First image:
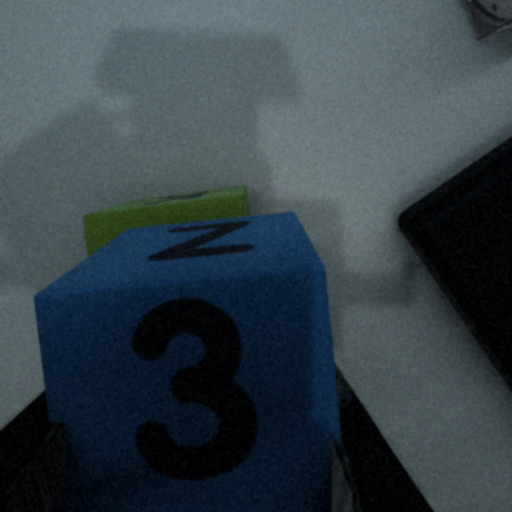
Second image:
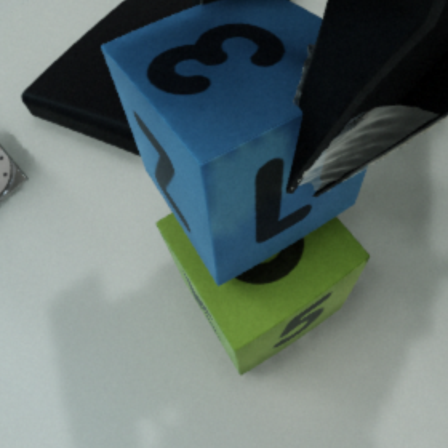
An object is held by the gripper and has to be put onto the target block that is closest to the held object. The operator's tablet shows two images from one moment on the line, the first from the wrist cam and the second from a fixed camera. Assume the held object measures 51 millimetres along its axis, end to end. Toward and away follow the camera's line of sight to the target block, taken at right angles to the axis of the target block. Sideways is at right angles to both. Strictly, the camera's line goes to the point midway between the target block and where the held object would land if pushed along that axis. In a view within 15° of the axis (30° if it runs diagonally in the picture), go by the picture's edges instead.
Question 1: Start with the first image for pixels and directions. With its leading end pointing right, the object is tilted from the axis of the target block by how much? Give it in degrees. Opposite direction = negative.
-2

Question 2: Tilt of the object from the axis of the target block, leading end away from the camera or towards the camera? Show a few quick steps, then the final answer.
Leading end at (220, 303)
50 mm back along its center line: (195, 423)
If it were straight, that would be at (193, 406)
The difference has a component of 14.9 px away from the camera
At about 5.97 px/mm, that's 14.9 / 5.97 = 2.5 mm
Its tail end leans asin(2.5 / 50) = 3° that way, so its leading end points towards the camera
So: Towards

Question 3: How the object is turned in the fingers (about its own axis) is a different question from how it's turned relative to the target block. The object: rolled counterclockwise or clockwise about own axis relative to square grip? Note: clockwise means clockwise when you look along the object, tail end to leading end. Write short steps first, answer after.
Across its leading end, its midline runs from (136, 311) to (303, 294)
Square in the fingers, that would run from (136, 299) to (303, 306)
So it's rolled about 9° counterclockwise
So: Counterclockwise

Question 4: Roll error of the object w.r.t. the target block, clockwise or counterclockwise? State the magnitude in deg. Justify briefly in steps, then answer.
Across its leading end, its midline runs from (136, 311) to (303, 294)
Matched to the target block, that would run from (137, 314) to (303, 292)
So it's rolled about 2° clockwise
So: Clockwise, 2°

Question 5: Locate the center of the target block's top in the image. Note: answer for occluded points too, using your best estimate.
(172, 283)

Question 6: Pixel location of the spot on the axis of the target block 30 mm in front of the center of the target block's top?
(145, 322)

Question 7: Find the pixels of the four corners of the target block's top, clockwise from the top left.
(80, 214), (243, 193), (264, 353), (100, 375)

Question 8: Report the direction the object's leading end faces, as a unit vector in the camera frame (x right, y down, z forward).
[0.00, -0.04, 1.00]

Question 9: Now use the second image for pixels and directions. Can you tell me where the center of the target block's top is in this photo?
(259, 238)

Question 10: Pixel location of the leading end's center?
(247, 185)

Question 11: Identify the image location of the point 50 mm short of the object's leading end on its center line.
(239, 48)

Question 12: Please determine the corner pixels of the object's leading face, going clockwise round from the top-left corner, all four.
(145, 170), (264, 111), (355, 204), (218, 287)

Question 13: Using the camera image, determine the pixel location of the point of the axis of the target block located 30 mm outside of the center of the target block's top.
(257, 179)

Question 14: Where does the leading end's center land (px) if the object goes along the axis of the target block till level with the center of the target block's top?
(248, 196)

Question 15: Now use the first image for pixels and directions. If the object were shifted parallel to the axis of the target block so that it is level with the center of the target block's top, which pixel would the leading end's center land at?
(221, 296)

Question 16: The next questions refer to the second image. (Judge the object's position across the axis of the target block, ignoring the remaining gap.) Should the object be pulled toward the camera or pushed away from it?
pulled

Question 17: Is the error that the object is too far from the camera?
Yes
